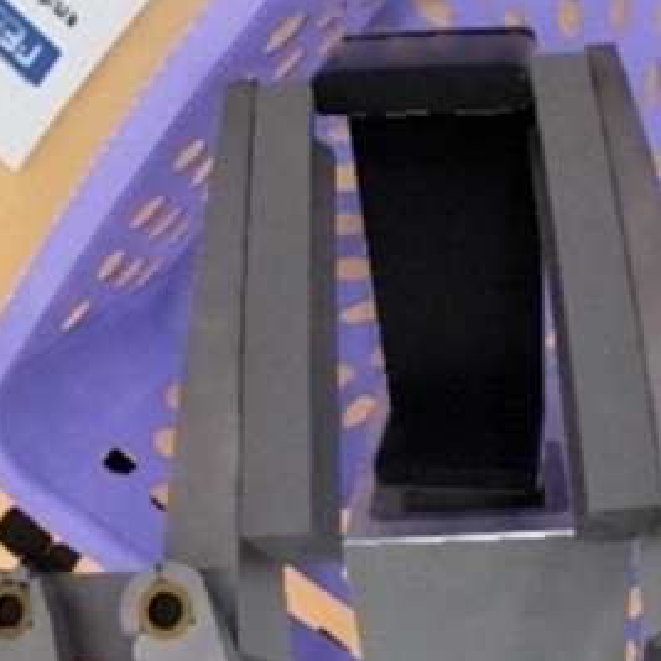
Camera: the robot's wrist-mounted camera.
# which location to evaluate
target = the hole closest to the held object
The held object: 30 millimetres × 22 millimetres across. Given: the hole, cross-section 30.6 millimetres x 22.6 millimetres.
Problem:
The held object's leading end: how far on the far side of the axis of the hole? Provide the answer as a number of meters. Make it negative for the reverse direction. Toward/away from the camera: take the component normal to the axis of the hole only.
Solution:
-0.0047

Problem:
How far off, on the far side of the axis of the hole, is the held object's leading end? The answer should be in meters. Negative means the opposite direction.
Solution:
-0.0047

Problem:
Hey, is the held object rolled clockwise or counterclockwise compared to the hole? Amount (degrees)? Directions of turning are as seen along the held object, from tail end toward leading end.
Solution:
clockwise, 7°

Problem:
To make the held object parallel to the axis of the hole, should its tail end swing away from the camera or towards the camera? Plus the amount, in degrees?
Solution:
away, 12°

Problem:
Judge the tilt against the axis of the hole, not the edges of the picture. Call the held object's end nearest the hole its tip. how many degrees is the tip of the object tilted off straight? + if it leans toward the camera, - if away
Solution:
-12°

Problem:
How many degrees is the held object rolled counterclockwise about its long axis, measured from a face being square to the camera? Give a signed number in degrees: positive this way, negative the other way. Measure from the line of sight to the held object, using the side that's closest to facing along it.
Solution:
-10

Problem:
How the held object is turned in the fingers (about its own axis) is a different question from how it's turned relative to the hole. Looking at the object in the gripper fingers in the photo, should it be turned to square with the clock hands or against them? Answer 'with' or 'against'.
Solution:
against

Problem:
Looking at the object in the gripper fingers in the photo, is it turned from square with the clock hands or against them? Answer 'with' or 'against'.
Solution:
with

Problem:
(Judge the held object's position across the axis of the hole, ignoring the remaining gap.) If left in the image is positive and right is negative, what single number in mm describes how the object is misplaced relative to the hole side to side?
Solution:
+0.7 mm

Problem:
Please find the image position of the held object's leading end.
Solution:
(463, 454)

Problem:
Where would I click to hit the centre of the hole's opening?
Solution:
(469, 478)

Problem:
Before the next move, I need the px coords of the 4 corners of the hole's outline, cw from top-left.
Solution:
(396, 453), (544, 446), (552, 506), (386, 514)

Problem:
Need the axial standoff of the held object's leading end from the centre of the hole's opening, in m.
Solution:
0.0083 m

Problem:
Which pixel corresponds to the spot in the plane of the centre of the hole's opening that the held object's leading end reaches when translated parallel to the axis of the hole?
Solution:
(466, 491)

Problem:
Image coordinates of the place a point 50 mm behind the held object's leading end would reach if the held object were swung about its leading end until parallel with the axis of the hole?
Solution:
(441, 187)

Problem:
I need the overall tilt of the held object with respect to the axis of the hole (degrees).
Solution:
12°
